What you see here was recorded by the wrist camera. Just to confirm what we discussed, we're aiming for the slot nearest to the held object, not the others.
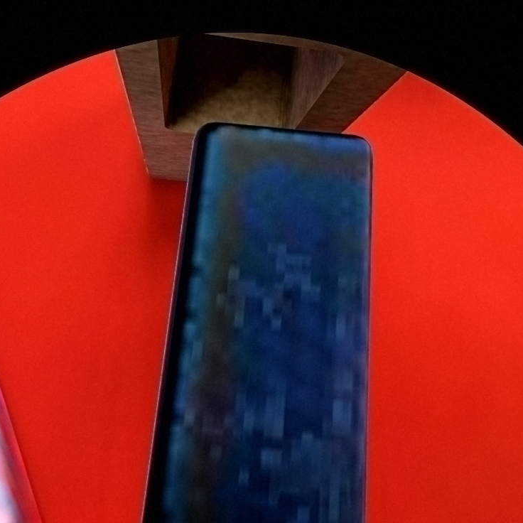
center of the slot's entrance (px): (236, 100)
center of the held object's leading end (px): (274, 160)
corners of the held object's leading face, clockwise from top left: (199, 116), (372, 132), (320, 187), (213, 178)
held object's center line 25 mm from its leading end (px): (265, 269)
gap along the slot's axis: 14.1 mm
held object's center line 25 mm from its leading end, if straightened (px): (265, 269)

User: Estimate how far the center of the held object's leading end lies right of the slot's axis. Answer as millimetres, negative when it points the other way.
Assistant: 10.8

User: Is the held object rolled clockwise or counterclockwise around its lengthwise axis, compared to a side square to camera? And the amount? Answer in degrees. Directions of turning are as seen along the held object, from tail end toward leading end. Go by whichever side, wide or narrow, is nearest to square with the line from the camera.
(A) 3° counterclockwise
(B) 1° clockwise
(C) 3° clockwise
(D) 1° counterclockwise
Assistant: C

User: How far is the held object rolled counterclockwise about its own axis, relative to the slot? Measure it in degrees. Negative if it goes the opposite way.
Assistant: 5

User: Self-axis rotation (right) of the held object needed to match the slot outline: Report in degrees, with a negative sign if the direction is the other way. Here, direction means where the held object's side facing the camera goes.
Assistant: 5

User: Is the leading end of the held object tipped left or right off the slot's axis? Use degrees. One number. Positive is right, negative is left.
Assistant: 0

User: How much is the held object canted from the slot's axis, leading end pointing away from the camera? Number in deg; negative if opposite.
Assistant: -1
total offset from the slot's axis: 10.8 mm
